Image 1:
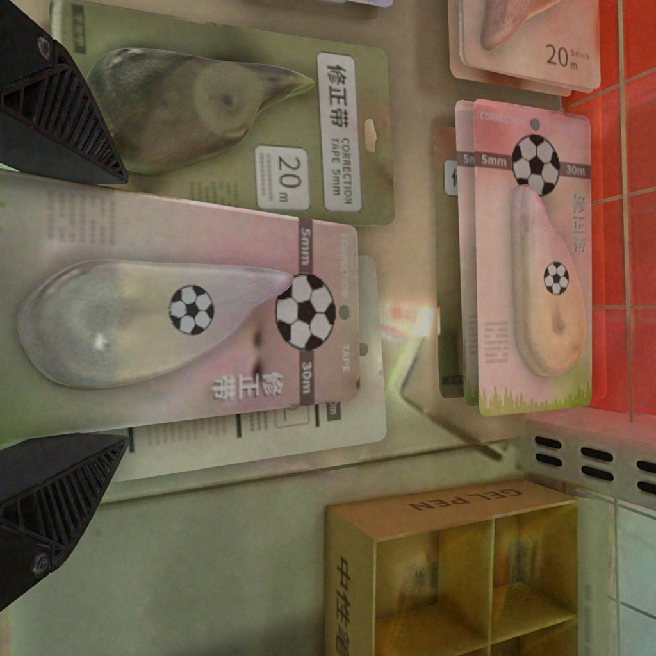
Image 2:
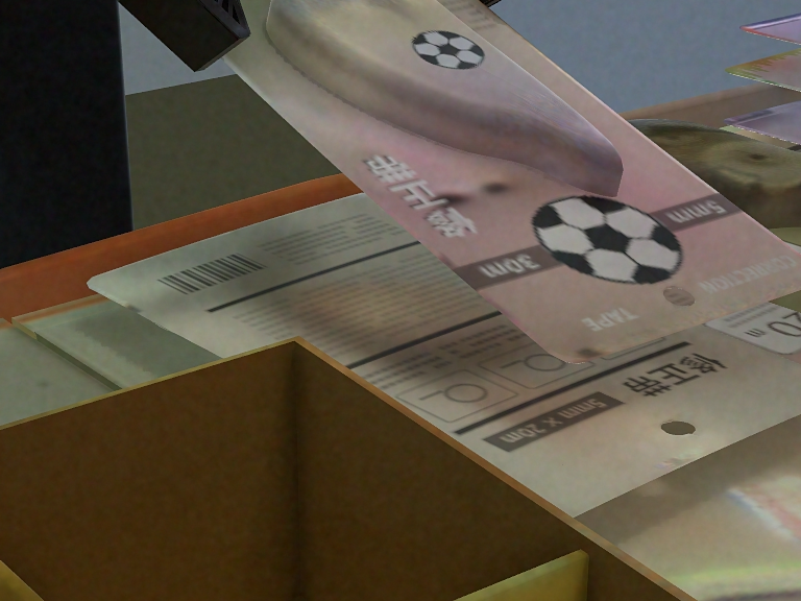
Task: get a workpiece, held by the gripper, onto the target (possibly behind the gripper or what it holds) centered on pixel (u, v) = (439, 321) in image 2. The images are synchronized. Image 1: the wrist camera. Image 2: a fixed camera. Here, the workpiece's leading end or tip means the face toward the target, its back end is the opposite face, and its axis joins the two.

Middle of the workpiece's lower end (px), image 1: (200, 310)
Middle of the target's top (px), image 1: (224, 361)
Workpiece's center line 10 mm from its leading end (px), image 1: (214, 310)
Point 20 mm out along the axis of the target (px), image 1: (235, 364)
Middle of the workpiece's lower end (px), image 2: (464, 124)
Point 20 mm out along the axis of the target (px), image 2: (440, 238)
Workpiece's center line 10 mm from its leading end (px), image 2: (473, 88)
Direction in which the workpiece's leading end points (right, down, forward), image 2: [-0.18, 0.77, 0.61]
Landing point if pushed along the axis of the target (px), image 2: (462, 276)
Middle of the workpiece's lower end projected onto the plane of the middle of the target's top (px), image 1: (182, 312)
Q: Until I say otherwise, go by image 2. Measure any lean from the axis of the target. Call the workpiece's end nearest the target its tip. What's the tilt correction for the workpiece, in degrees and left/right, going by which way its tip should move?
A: 11° right
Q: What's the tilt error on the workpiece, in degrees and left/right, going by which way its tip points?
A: 11° left
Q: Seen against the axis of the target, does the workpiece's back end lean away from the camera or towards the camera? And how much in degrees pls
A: Towards, 15 deg
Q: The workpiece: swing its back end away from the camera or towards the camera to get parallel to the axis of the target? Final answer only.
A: Away
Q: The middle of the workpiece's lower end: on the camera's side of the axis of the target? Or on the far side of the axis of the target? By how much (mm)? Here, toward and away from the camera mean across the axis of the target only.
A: Far side, 27.7 mm
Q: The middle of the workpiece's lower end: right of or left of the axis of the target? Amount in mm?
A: Right, 5.1 mm
